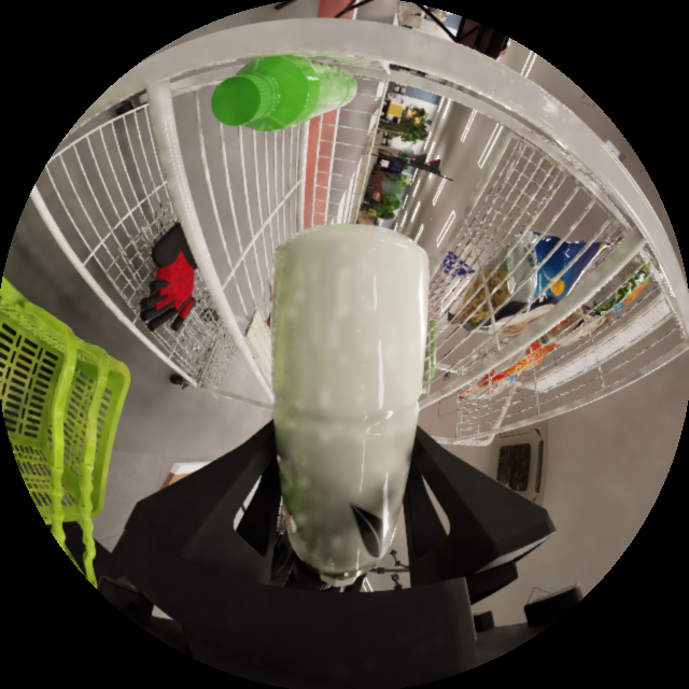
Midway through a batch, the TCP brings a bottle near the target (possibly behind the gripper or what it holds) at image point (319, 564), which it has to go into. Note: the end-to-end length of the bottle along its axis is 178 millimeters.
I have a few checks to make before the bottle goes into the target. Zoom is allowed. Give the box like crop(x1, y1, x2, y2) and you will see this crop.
crop(240, 420, 440, 620)
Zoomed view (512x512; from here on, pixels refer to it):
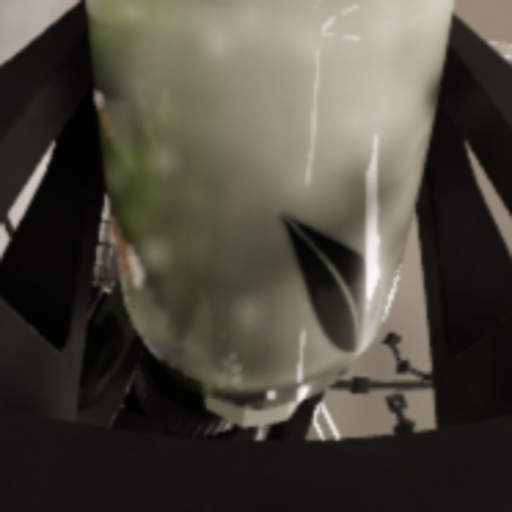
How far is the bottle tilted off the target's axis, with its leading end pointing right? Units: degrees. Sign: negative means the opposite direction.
12
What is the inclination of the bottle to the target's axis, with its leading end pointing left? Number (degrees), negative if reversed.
-12
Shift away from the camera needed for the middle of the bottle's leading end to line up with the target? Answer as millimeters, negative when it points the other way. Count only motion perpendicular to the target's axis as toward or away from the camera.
1.8
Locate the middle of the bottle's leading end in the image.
(252, 385)
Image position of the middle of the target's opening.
(203, 369)
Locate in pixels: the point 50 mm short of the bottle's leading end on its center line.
(257, 274)
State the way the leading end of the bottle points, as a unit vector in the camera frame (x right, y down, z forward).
[-0.03, 0.99, 0.13]
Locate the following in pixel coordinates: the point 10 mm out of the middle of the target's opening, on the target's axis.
(211, 352)
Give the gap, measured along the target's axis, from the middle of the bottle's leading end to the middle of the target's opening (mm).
5.6 mm
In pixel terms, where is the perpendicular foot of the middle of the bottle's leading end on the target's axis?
(207, 360)
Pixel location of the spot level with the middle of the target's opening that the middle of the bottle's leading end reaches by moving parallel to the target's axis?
(247, 393)
